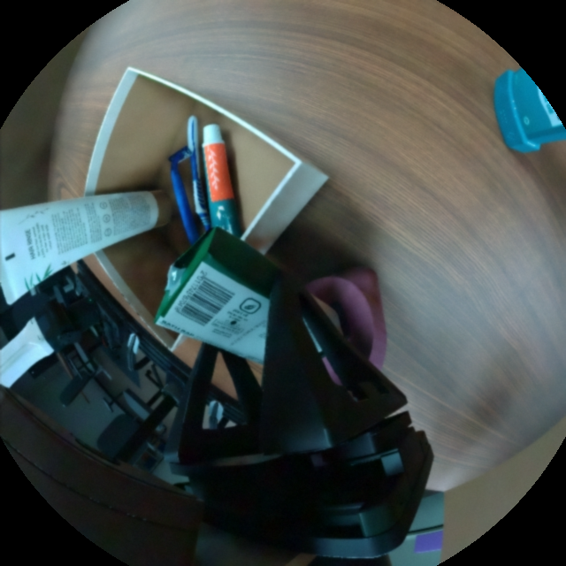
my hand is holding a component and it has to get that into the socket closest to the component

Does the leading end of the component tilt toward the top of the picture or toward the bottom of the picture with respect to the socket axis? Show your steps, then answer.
Leading end at [306, 342]
50 mm back along its center line: [242, 310]
If it were straight, that would be at [238, 315]
The difference has a component of 6.8 px toward the top of the picture
At about 1.93 px/mm, that's 6.8 / 1.93 = 3.5 mm
Its tail end leans asin(3.5 / 50) = 4° that way, so its leading end points toward the bottom of the picture
=> Down
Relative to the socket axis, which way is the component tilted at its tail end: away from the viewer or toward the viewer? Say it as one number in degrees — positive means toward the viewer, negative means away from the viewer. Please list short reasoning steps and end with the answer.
If it were straight, the component would be seen about 48° from end-on
It's seen about 46° from end-on
Its tail end leans 48 - 46 = 2° toward the viewer, so its leading end points away from the viewer
=> +2
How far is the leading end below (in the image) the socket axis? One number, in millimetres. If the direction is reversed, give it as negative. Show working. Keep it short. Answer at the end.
Leading end at [306, 342], socket at [307, 342]
Gap along the axis ≈ 4.6 mm
Pushed straight in, it lands at [311, 344]
Its miss has a component of 0.8 px toward the bottom of the picture
Scale that way ≈ 1.51 px/mm
Offset = 0.8 / 1.51 = 0.5 mm
=> +0.5
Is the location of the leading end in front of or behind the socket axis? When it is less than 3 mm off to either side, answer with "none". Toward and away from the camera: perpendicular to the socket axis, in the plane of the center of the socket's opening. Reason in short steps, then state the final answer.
Leading end at [306, 342], socket at [307, 342]
Gap along the axis ≈ 4.6 mm
Pushed straight in, it lands at [311, 344]
Its miss has a component of 3.8 px toward the viewer
Scale that way ≈ 1.03 px/mm
Offset = 3.8 / 1.03 = 3.7 mm
=> In front
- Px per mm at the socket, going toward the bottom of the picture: 1.5
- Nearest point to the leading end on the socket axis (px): [302, 340]
